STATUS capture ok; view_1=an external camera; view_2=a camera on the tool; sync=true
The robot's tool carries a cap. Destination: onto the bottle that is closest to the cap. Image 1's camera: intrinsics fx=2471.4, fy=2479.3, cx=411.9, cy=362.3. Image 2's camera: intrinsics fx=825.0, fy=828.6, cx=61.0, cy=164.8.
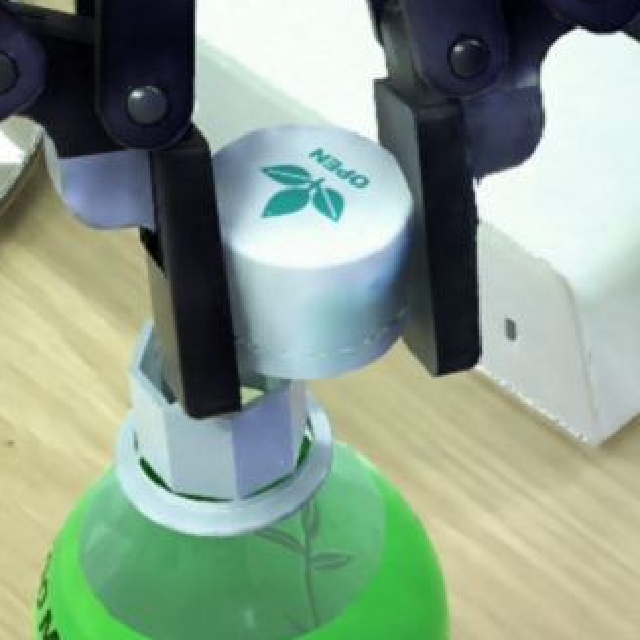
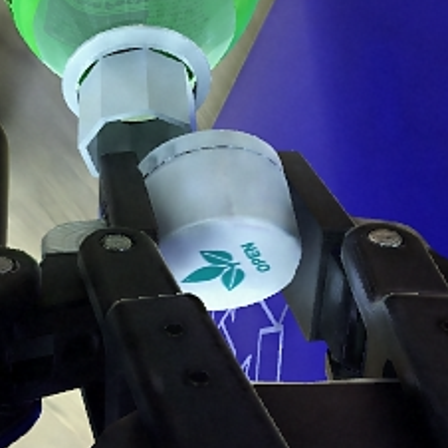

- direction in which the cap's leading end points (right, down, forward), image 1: [-0.04, 0.72, 0.70]
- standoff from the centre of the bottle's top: 0.007 m
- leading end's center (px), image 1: (303, 305)
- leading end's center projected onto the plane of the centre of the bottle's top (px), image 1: (305, 339)
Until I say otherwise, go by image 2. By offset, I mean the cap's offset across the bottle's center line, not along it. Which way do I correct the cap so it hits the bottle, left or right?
left
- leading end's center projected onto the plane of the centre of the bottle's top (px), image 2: (202, 154)
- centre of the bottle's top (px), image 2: (138, 151)
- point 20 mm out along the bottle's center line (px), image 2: (142, 232)
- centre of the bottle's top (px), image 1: (215, 355)
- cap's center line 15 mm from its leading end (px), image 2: (216, 243)
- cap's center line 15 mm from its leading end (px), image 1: (304, 223)
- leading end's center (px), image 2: (205, 181)
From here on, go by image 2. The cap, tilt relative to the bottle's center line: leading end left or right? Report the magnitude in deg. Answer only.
3 degrees left
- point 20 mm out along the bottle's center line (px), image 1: (205, 251)
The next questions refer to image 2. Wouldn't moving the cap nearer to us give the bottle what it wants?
Yes
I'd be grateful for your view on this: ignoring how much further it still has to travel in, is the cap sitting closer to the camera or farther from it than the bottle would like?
farther
